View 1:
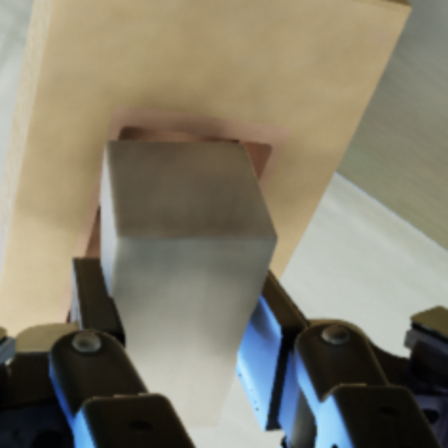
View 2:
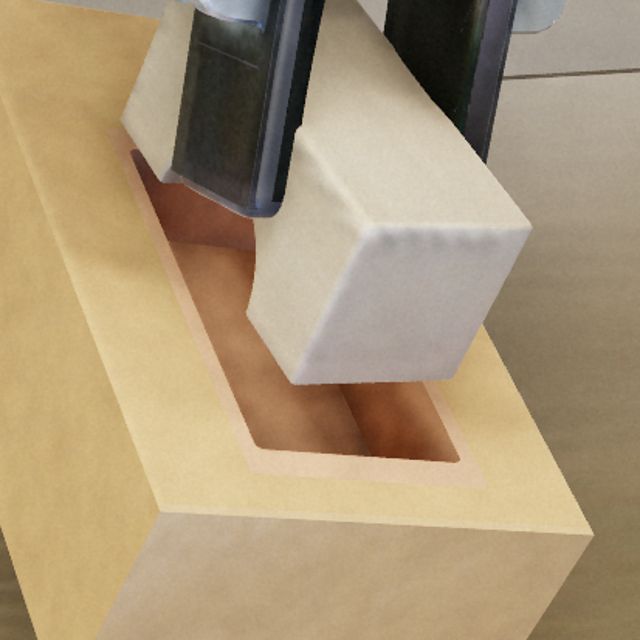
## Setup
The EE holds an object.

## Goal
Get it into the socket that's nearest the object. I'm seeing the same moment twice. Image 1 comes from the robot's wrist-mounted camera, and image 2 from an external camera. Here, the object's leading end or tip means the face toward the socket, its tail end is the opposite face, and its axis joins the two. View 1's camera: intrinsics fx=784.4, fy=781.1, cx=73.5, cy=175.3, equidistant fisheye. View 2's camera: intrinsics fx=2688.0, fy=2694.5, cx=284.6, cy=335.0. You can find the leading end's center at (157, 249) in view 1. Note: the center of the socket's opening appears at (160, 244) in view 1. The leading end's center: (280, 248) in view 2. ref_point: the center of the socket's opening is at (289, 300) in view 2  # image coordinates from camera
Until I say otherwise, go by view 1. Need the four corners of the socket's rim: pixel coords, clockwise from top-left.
(121, 124), (274, 144), (188, 334), (64, 325)
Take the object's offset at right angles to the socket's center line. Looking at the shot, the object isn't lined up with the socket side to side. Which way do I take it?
Right
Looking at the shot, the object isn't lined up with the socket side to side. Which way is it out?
Left
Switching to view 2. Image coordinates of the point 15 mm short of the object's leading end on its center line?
(317, 168)
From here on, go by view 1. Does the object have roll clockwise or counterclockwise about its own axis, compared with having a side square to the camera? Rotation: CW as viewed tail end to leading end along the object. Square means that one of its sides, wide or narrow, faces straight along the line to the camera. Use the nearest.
Clockwise
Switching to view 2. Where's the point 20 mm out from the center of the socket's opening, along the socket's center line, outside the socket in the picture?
(342, 198)
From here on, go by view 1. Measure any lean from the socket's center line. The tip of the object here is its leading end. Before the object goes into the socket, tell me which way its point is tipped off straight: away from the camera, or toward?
Away
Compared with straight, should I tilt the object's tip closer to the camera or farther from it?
Closer to the camera.
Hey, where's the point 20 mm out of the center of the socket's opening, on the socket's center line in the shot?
(172, 309)
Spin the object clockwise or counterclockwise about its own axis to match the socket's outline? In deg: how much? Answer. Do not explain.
8° clockwise
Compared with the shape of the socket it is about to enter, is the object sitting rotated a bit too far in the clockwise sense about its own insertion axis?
No
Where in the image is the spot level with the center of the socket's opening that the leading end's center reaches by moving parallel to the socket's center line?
(154, 230)
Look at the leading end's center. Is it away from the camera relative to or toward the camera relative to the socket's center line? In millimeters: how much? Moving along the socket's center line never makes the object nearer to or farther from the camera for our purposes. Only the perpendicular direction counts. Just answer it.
5 mm toward
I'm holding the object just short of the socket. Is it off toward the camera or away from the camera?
It's off toward the camera.
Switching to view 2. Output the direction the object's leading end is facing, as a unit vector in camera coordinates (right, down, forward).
[-0.36, 0.75, 0.55]
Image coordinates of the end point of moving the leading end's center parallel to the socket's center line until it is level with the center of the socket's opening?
(265, 279)
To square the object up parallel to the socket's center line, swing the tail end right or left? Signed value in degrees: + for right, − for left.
2
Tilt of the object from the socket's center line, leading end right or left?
Right
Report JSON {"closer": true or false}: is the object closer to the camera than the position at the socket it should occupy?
{"closer": false}
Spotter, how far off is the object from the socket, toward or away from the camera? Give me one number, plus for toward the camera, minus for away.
-2 mm
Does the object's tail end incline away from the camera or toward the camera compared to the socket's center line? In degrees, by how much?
1° away
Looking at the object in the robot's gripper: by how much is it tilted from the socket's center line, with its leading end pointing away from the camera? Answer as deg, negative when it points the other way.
-1
